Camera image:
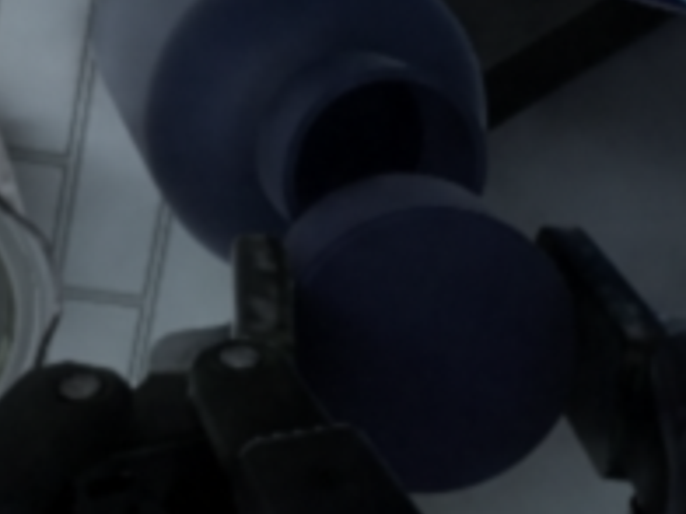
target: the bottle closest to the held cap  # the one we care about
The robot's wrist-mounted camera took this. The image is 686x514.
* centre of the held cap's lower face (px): [395, 299]
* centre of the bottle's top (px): [386, 173]
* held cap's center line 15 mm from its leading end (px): [412, 328]
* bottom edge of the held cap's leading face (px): [389, 421]
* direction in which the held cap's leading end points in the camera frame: [0.03, -0.21, 0.98]
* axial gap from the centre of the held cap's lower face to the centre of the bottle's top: 14.5 mm
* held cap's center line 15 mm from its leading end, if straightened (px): [428, 334]
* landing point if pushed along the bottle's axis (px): [367, 271]
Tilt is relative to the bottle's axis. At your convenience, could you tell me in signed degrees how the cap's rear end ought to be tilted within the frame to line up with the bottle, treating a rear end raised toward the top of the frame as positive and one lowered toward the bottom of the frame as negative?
-3°
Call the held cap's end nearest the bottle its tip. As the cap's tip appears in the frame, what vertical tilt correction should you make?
Tip tilted up
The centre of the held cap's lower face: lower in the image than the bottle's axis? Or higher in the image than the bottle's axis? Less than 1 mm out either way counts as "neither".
lower
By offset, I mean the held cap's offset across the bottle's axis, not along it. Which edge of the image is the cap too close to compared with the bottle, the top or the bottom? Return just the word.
bottom
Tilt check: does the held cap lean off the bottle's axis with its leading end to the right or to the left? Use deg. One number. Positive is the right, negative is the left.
+10
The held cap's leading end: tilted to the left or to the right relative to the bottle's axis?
right
